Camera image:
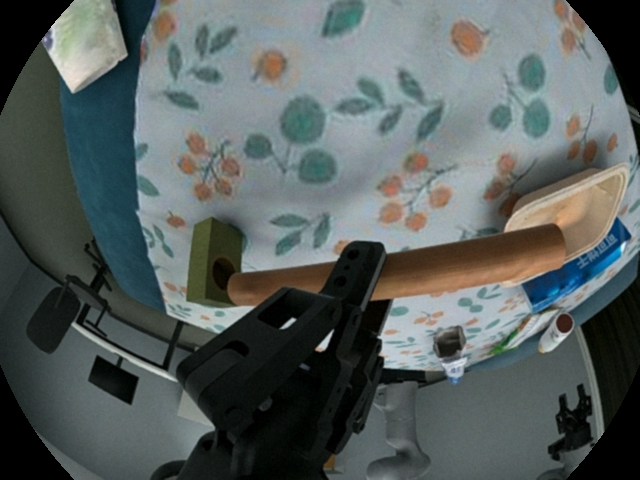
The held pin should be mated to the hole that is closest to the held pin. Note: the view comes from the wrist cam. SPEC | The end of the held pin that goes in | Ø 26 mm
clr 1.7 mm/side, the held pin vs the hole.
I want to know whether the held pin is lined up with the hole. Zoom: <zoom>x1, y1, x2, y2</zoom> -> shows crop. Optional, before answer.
<zoom>160, 200, 340, 380</zoom>
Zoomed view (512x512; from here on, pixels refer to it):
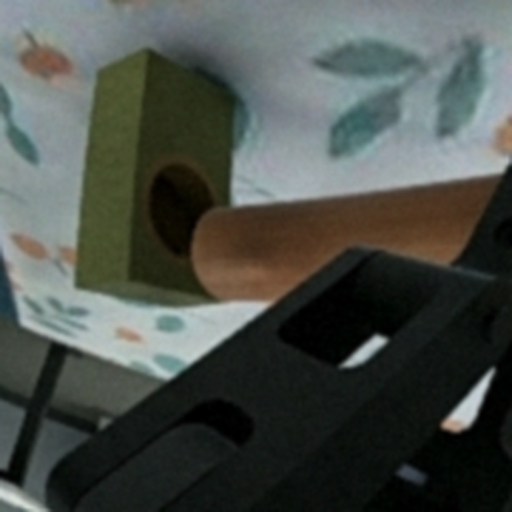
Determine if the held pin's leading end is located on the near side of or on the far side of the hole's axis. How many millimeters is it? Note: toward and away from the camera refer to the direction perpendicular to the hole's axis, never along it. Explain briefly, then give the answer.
Leading end at (221, 253), hole at (184, 210)
Gap along the axis ≈ 18.5 mm
Pushed straight in, it lands at (177, 261)
Its miss has a component of 17.8 px to the near side
Scale that way ≈ 2.3 px/mm
Offset = 17.8 / 2.3 = 7.7 mm
Answer: 7.7 mm to the near side
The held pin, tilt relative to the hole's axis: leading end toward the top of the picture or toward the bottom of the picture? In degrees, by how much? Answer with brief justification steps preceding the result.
Leading end at (221, 253)
50 mm back along its center line: (368, 243)
If it were straight, that would be at (374, 224)
The difference has a component of 16.1 px toward the bottom of the picture
At about 4.19 px/mm, that's 16.1 / 4.19 = 3.8 mm
Its rear end leans asin(3.8 / 50) = 4° that way, so its leading end points toward the top of the picture
Answer: 4 degrees up
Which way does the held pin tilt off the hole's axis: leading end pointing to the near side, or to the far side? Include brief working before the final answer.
If it were straight, the held pin would be seen about 48° from end-on
It's seen about 43° from end-on
Its rear end leans 48 - 43 = 5° to the near side, so its leading end points to the far side
Answer: Far side
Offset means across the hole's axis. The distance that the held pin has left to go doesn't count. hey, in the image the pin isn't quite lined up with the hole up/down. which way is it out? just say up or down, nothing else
down
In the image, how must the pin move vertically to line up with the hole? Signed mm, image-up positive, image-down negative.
+14.5 mm
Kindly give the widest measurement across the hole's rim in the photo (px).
97
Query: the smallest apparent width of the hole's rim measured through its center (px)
65
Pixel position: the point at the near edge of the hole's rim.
(149, 216)
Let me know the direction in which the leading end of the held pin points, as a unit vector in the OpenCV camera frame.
[-0.89, 0.17, 0.43]
